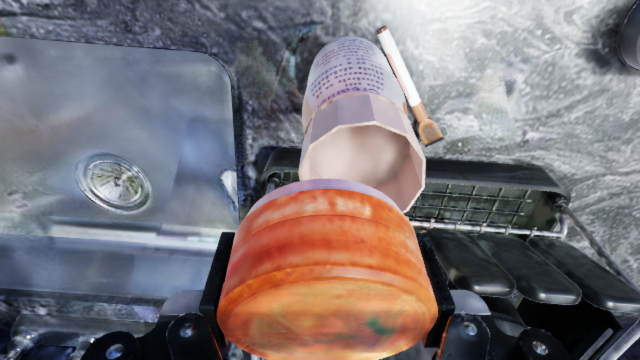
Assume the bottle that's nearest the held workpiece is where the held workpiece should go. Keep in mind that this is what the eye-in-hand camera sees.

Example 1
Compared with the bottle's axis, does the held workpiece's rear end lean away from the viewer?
Yes
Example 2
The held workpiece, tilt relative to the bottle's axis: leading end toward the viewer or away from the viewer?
Toward
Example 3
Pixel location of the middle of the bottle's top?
(361, 179)
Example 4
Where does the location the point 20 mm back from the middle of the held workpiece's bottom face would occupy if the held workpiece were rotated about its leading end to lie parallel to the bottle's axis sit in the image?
(322, 274)
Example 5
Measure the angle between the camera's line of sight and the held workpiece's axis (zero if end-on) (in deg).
53.6
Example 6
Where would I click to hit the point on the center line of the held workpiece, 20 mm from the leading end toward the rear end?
(325, 280)
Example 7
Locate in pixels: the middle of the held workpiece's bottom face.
(324, 236)
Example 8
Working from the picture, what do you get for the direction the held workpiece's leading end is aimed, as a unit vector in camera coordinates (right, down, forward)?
[-0.02, -0.70, 0.72]
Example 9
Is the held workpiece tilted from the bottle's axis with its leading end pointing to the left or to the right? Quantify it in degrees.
2.2° left
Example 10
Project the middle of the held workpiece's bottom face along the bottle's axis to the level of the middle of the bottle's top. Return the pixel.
(326, 179)
